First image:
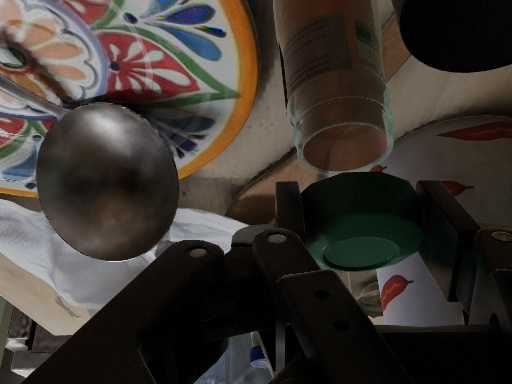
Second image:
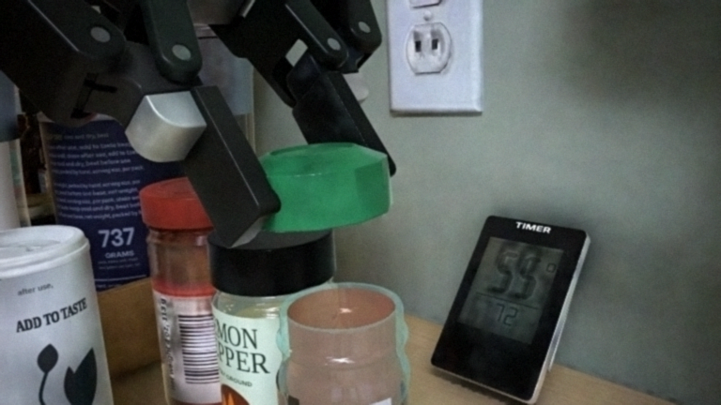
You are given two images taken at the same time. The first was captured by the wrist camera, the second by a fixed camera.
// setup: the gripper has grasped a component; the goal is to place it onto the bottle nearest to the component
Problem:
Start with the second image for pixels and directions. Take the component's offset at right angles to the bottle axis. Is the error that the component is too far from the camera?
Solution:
Yes
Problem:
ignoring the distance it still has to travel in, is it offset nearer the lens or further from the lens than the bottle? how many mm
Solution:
further from the lens, 3.4 mm
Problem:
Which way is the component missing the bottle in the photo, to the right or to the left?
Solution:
It's missing it to the left.
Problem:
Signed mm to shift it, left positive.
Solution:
-4.9 mm
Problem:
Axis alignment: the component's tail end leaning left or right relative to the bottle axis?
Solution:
left
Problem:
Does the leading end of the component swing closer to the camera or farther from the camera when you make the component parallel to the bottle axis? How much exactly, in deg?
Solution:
1 degree farther
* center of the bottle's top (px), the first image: (345, 151)
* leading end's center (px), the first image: (353, 207)
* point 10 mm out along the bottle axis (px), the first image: (348, 174)
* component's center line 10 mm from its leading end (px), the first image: (357, 233)
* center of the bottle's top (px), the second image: (341, 304)
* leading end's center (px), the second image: (318, 211)
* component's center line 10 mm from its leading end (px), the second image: (314, 176)
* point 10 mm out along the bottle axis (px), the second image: (339, 271)
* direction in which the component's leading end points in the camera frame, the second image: [0.09, 0.97, 0.21]
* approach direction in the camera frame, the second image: [0.04, 0.97, 0.24]
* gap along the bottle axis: 26.4 mm
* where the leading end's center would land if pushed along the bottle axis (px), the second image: (323, 300)
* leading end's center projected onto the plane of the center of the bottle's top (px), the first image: (344, 141)
